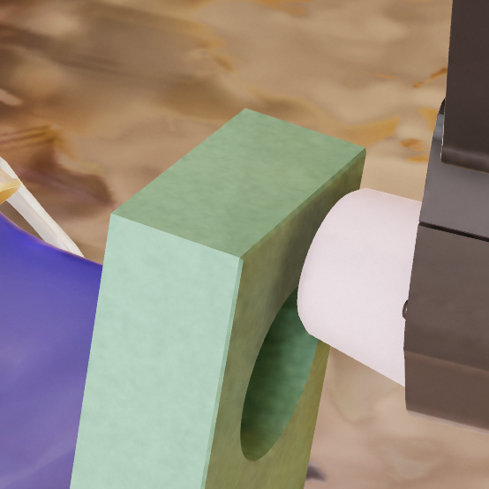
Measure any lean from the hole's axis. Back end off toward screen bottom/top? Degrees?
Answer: Toward screen bottom, 3°
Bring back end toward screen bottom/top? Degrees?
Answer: Toward screen top, 3°
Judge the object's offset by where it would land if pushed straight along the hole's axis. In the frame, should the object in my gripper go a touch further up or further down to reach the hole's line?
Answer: down
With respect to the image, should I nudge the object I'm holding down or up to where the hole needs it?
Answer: down
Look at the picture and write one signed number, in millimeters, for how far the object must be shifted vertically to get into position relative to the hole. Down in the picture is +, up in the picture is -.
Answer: +24 mm
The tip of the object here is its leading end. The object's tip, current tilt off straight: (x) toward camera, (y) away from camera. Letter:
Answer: y
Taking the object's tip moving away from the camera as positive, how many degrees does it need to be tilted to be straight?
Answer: -4°
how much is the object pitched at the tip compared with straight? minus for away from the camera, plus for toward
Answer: -4°
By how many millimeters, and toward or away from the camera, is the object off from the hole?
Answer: 11 mm toward the camera.
